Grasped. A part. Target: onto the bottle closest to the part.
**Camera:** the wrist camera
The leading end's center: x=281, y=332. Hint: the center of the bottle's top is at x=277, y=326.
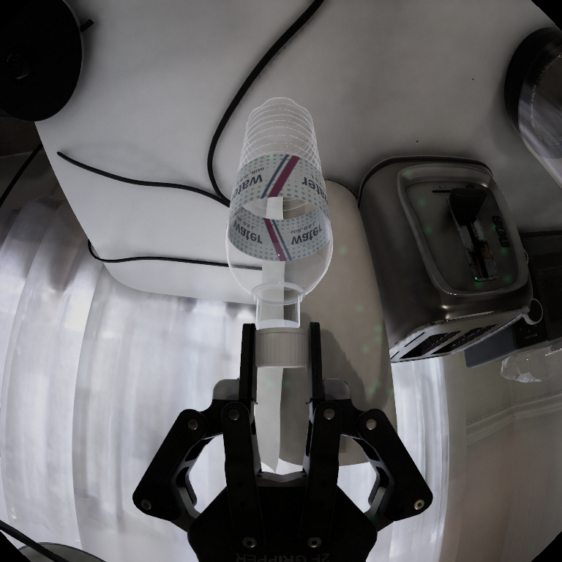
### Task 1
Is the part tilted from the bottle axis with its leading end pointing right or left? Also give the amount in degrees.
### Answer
left, 0.9°
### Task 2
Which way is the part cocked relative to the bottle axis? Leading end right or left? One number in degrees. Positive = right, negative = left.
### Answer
-0.9
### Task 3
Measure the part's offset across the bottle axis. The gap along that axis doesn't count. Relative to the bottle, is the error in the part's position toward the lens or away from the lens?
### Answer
Away from the lens
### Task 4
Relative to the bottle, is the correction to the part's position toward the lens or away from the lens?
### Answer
Toward the lens
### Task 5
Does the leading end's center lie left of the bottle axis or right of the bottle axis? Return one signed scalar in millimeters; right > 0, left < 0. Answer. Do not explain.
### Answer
2
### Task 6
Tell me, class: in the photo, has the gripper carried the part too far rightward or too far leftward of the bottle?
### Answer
It has carried it too far rightward.
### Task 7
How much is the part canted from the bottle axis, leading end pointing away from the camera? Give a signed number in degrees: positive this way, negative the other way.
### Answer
-5.1
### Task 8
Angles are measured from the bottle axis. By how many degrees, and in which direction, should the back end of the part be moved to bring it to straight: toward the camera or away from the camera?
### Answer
5.1°, toward the camera
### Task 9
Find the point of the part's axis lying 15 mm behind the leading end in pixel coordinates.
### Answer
x=281, y=361
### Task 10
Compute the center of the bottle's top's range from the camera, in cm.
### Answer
13.1 cm
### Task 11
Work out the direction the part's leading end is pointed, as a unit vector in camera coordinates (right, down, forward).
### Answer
[-0.01, -0.93, 0.37]
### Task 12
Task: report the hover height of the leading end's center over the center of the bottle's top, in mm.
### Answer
2 mm
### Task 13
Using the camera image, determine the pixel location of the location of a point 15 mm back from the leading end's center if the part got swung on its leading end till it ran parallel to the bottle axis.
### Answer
x=281, y=360
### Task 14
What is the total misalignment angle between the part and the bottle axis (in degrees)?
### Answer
5.2°
